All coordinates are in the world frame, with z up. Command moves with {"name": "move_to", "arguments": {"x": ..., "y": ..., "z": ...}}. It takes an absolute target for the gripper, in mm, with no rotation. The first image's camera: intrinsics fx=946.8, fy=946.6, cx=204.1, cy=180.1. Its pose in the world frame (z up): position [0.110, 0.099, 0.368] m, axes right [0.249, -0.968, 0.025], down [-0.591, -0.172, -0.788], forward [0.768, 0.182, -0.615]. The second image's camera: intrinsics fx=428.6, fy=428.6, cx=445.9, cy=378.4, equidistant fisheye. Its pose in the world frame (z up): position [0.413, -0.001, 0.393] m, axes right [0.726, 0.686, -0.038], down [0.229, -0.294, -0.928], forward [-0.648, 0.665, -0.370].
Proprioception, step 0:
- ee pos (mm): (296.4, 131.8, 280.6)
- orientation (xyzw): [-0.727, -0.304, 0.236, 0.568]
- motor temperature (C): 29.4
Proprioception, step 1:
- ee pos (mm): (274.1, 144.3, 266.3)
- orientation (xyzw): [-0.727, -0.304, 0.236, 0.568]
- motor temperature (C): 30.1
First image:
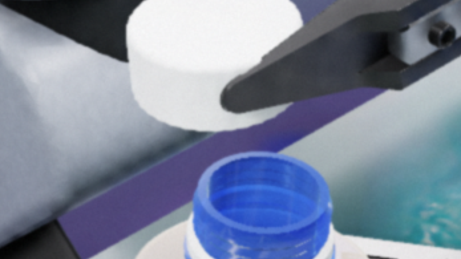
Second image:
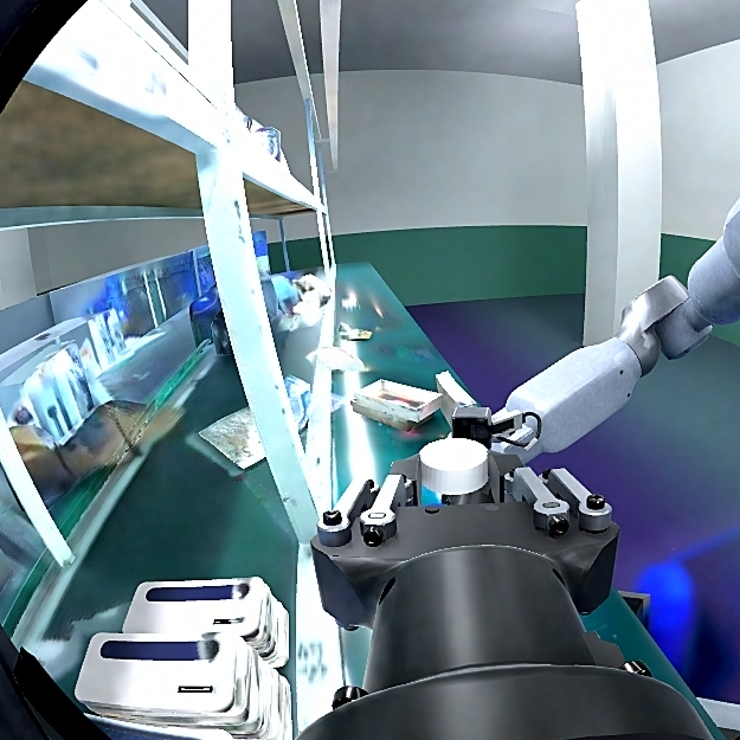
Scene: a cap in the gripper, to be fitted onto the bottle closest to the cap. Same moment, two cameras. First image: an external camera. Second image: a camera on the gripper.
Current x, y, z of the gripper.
(274.1, 144.3, 266.3)
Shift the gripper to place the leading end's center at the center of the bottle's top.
{"name": "move_to", "arguments": {"x": 270.1, "y": 131.6, "z": 241.9}}
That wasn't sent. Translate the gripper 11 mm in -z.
{"name": "move_to", "arguments": {"x": 274.1, "y": 144.3, "z": 255.3}}
